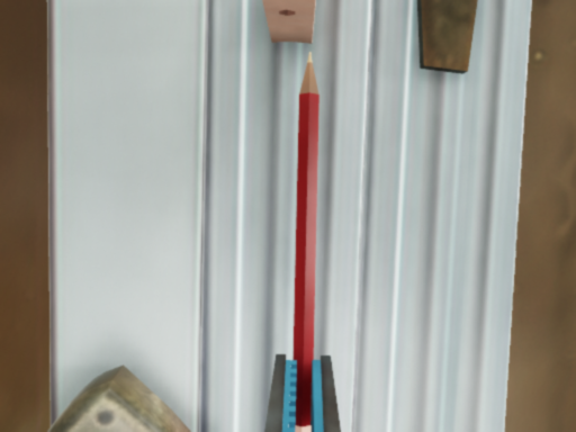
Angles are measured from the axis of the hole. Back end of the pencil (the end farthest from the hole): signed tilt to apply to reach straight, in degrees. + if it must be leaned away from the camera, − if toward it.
7°

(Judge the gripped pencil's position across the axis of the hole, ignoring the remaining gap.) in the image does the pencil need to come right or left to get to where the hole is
left

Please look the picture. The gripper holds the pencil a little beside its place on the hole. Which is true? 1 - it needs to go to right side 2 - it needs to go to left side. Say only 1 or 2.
2

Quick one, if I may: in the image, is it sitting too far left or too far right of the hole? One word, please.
right
